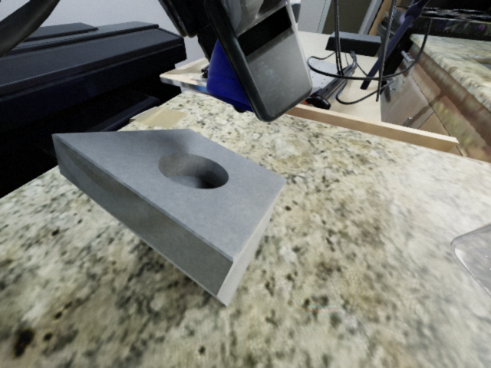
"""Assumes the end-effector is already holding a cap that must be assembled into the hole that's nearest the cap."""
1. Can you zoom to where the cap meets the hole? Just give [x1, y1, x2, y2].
[130, 80, 290, 240]
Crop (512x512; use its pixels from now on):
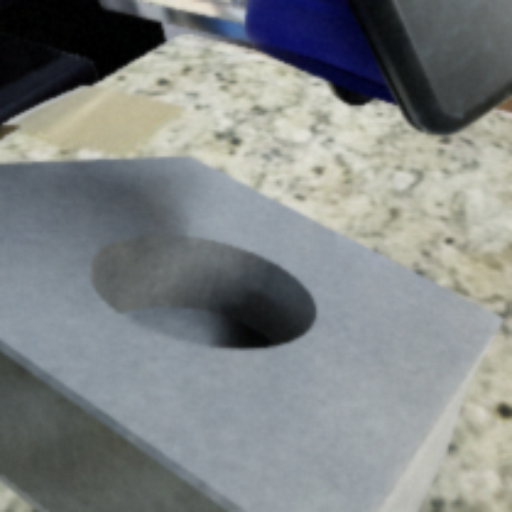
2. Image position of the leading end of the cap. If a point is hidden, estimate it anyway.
(346, 81)
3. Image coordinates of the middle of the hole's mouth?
(211, 284)
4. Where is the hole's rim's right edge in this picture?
(316, 313)
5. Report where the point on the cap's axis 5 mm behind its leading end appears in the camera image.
(357, 43)
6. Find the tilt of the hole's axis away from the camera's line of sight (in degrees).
62°
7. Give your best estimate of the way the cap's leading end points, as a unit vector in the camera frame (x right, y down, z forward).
[-0.31, 0.89, 0.32]
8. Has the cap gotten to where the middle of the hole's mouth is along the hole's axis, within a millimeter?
no
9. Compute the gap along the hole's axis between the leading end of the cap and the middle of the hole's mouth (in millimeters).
31.5 mm
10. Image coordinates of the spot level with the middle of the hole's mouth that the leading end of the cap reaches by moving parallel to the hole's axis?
(288, 274)
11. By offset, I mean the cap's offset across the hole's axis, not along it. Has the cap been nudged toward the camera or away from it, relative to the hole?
Away from it
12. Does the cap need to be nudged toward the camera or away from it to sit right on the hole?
Toward it
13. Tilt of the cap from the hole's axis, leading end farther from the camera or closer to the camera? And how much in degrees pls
closer, 9°
